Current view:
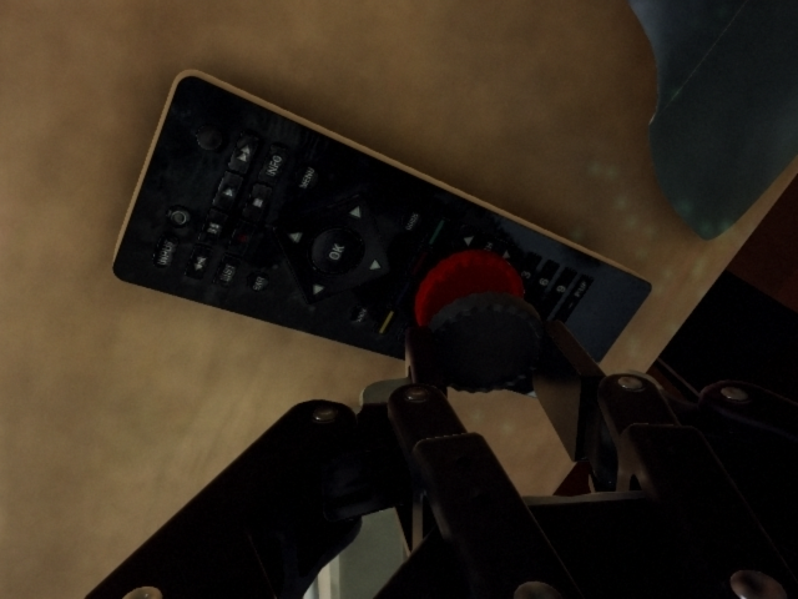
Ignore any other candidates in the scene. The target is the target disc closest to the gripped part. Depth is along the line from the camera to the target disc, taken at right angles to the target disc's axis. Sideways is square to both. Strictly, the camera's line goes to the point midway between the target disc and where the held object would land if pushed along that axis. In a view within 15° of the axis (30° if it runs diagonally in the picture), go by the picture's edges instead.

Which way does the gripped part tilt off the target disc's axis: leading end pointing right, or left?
right
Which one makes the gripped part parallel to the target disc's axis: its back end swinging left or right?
right
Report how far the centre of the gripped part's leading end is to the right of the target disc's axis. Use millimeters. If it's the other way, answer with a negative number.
-2.9
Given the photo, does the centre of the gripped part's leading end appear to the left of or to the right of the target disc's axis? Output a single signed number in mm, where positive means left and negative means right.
2.9
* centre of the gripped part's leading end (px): [482, 336]
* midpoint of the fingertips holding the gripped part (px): [481, 354]
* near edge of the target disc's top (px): [446, 270]
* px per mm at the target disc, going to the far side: 2.6
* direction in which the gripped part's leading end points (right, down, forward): [-0.06, -0.63, 0.77]
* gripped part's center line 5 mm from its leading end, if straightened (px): [489, 346]
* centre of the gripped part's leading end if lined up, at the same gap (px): [492, 332]
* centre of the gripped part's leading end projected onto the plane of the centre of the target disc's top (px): [464, 311]
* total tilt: 16°
